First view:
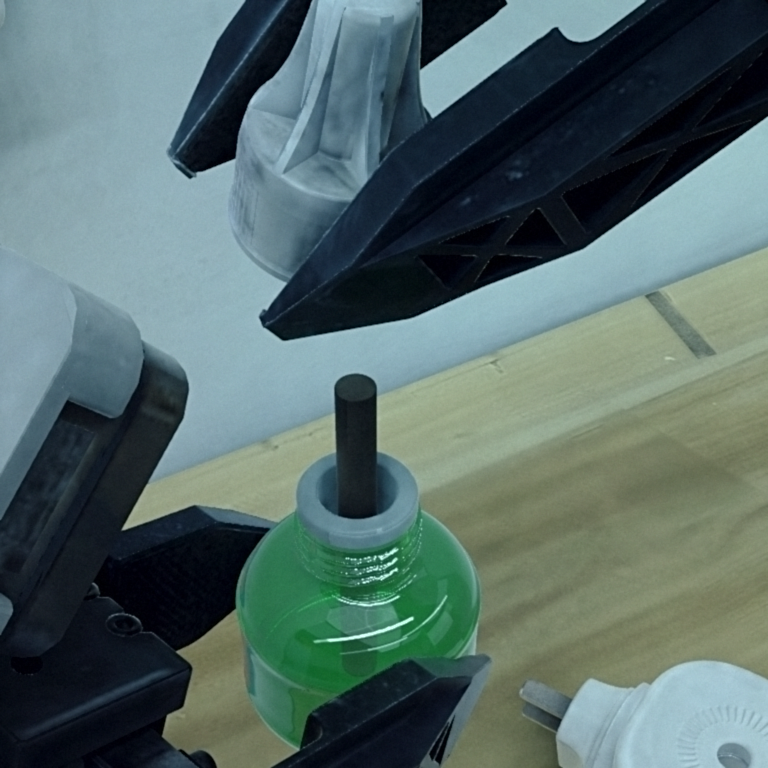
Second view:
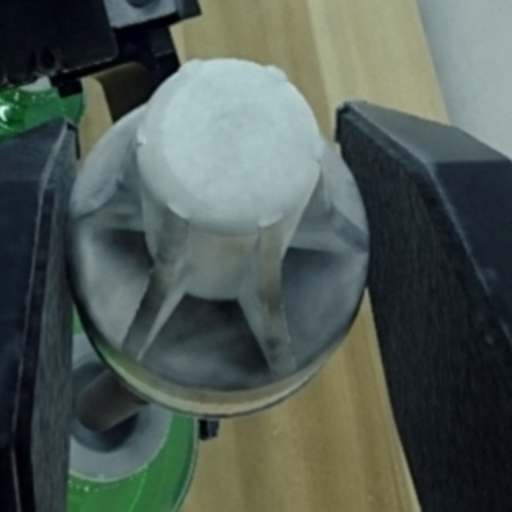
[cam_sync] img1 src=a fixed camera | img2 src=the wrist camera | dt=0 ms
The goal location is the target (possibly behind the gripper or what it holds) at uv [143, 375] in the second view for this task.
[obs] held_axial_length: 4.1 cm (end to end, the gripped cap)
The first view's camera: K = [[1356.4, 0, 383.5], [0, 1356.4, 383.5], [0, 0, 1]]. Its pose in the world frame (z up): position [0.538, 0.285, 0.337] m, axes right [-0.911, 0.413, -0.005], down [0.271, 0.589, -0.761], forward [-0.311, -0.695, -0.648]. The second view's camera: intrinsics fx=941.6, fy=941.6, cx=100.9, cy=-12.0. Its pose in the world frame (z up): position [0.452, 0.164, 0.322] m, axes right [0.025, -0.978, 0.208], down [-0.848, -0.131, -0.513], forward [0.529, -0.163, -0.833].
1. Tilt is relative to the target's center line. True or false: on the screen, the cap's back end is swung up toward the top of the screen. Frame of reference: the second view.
False

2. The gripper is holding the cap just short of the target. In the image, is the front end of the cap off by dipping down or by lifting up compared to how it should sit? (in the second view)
up

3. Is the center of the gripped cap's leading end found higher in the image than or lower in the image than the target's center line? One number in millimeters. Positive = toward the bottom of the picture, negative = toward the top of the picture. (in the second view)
-4.6

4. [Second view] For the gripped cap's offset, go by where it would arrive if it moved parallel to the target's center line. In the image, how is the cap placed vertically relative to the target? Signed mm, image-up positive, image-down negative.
+4.6 mm

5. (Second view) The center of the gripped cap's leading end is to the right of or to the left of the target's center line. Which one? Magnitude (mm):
left, 1.6 mm

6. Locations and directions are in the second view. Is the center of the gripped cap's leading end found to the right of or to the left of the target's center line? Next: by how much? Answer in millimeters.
left, 1.6 mm

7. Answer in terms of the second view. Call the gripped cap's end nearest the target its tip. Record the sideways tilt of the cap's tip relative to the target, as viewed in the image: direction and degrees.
Right, 16°

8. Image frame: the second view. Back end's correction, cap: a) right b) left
a
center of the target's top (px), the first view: (355, 386)
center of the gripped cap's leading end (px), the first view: (326, 218)
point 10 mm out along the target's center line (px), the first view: (354, 337)
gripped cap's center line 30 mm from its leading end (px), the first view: (359, 53)
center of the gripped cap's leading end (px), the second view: (209, 269)
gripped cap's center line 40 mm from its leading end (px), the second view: (229, 141)
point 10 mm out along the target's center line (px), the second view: (163, 361)
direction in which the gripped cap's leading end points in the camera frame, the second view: [0.07, 0.47, 0.88]
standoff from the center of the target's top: 34.3 mm
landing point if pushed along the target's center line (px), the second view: (130, 337)
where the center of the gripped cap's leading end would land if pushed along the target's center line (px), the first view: (333, 400)
